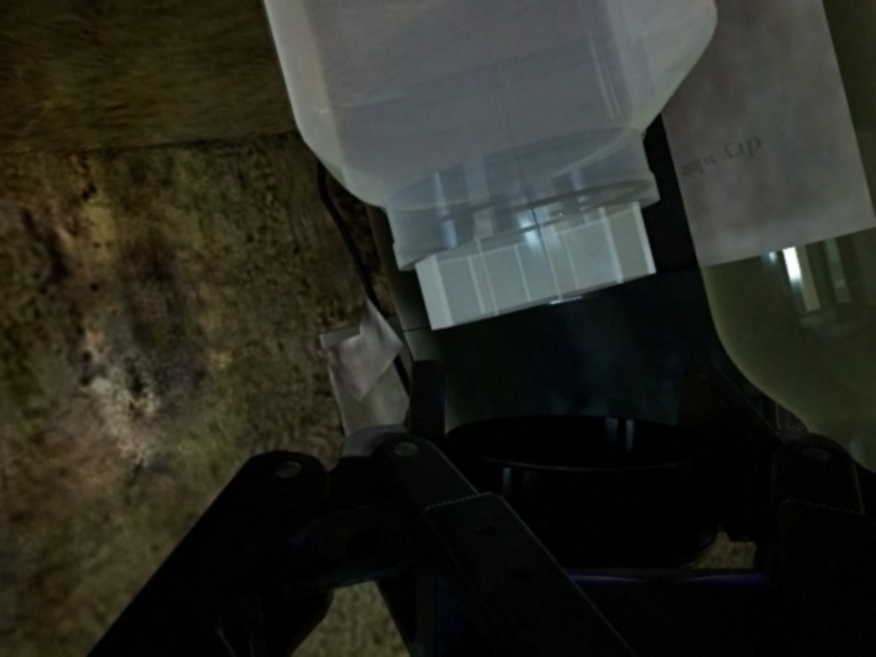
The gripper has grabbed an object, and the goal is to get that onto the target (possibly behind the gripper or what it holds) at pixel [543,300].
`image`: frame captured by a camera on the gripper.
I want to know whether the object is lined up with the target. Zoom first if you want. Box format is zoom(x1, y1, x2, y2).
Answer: zoom(270, 147, 780, 657)
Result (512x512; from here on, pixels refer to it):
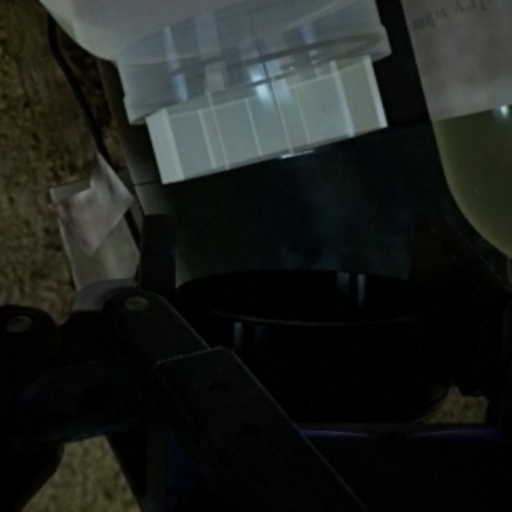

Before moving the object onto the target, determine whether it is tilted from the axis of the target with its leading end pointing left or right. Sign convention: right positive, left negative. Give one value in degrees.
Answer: 14

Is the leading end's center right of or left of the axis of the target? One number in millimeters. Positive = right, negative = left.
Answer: -1

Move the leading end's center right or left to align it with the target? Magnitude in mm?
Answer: right, 1 mm

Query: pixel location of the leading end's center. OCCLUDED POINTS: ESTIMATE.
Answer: (306, 292)

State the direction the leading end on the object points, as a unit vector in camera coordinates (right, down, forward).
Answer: [-0.01, -1.00, -0.06]

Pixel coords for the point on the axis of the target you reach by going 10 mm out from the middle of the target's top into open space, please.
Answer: (285, 200)

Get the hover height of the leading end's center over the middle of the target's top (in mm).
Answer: 29 mm

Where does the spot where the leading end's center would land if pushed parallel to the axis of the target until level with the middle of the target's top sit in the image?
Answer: (271, 156)

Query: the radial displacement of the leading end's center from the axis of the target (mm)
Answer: 7 mm
